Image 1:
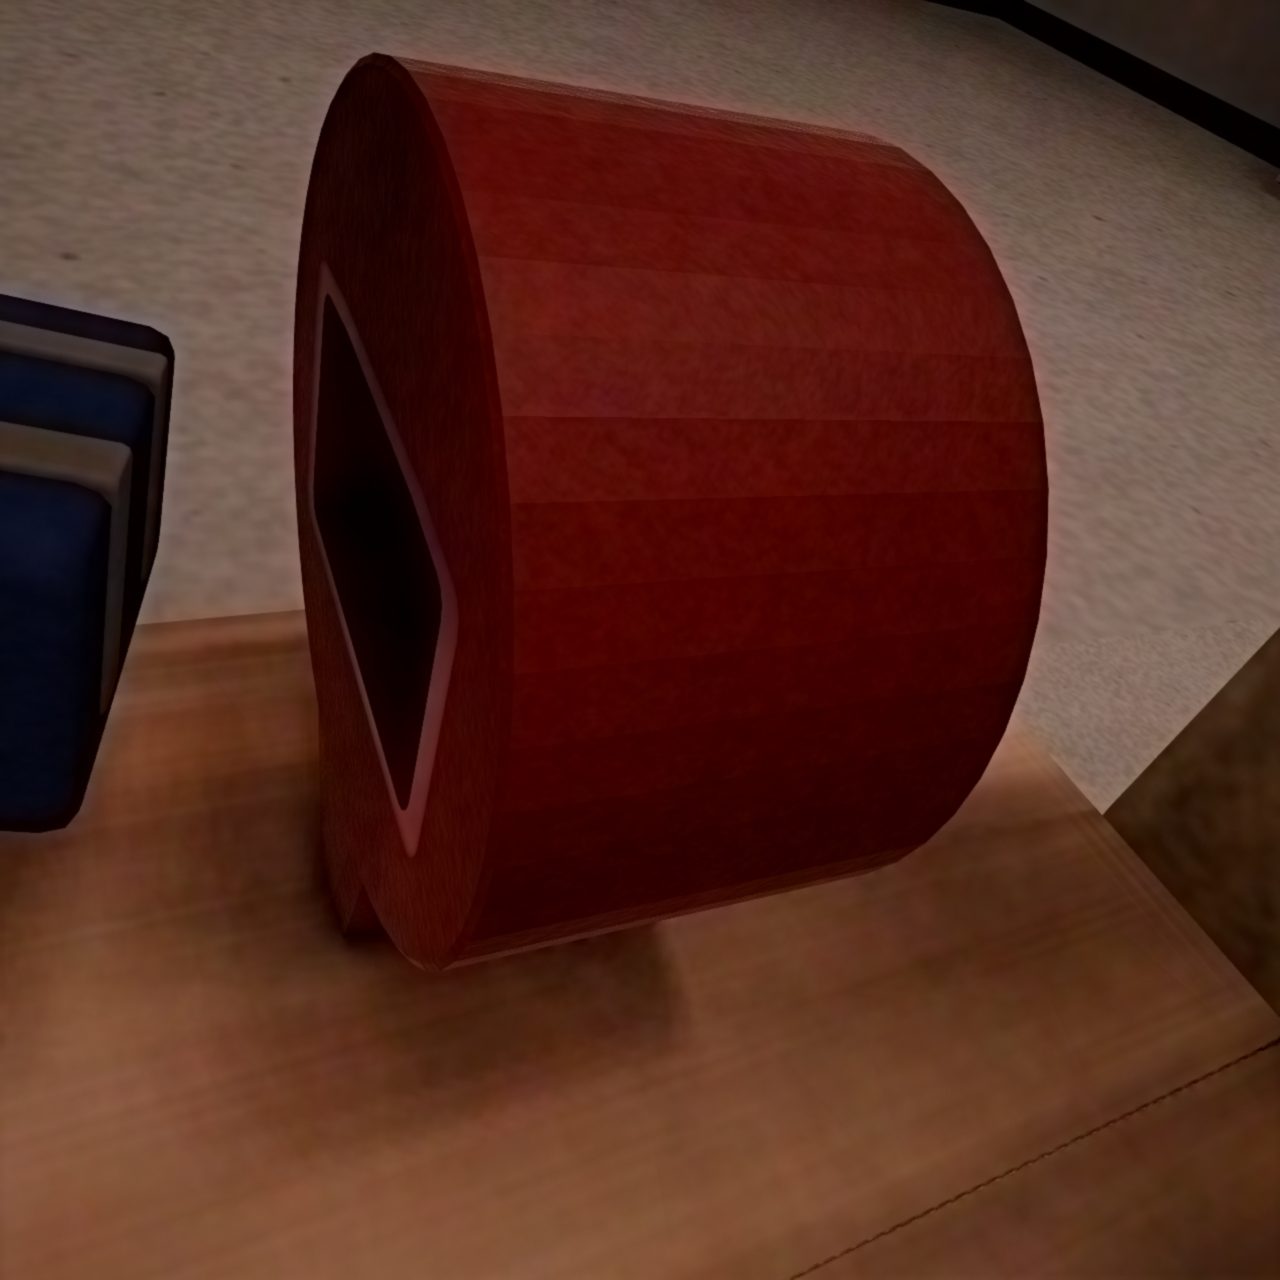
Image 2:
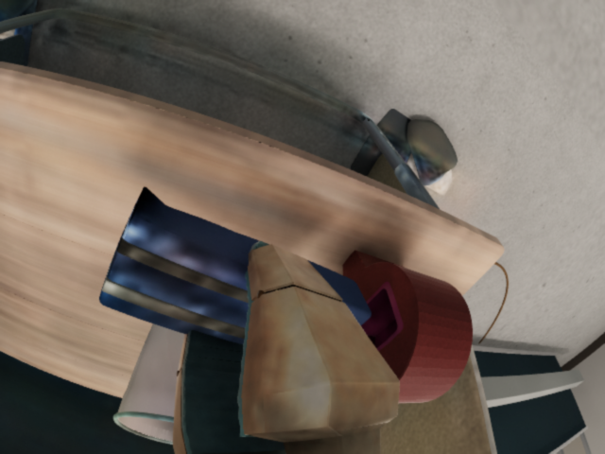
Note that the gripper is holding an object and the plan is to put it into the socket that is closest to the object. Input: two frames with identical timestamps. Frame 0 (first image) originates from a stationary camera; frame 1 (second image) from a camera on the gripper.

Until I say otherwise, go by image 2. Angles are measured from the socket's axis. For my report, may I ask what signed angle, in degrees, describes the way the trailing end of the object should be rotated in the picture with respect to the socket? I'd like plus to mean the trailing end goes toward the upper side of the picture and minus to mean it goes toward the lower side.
-4°
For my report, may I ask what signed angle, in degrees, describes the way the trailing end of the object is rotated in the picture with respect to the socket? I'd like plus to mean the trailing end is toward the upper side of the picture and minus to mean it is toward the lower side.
+4°
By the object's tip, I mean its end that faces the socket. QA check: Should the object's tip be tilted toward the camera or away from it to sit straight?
The tip should be tilted 13° toward the camera.
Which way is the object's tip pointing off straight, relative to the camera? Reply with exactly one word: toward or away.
away
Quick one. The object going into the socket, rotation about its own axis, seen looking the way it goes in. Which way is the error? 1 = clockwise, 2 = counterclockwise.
2
